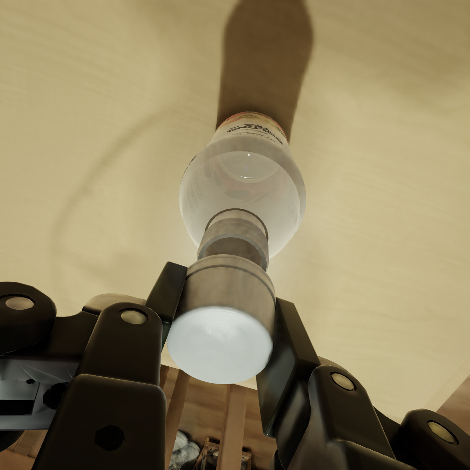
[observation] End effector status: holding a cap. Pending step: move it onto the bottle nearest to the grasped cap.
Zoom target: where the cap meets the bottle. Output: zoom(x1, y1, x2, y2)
zoom(140, 200, 320, 380)
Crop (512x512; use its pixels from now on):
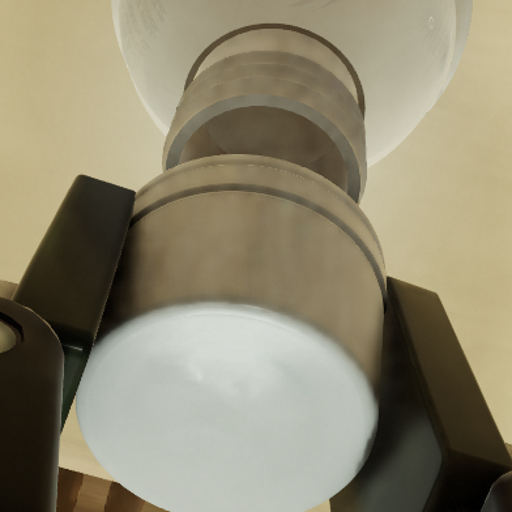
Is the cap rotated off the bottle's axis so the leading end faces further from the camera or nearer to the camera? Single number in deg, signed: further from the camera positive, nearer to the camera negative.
-0.5
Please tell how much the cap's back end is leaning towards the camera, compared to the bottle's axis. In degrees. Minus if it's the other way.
-0.5
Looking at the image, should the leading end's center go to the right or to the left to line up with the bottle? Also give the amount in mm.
0.3 mm right
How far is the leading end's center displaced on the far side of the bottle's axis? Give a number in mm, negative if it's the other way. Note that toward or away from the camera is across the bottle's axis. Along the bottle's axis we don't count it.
5.0
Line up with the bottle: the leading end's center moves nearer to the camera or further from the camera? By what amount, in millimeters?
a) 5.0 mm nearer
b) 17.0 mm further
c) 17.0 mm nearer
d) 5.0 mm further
a
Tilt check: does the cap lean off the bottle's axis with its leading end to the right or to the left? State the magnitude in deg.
0.8 degrees left
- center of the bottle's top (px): (262, 182)
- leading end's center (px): (245, 272)
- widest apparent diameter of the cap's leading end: 279 px
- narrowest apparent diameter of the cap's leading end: 224 px
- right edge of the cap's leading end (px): (382, 293)
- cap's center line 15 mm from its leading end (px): (232, 362)
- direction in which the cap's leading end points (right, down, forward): [0.06, -0.45, 0.89]
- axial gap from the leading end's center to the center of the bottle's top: 12.4 mm
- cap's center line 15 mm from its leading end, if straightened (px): (231, 361)
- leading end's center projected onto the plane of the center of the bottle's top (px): (254, 214)
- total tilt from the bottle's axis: 0.9 degrees
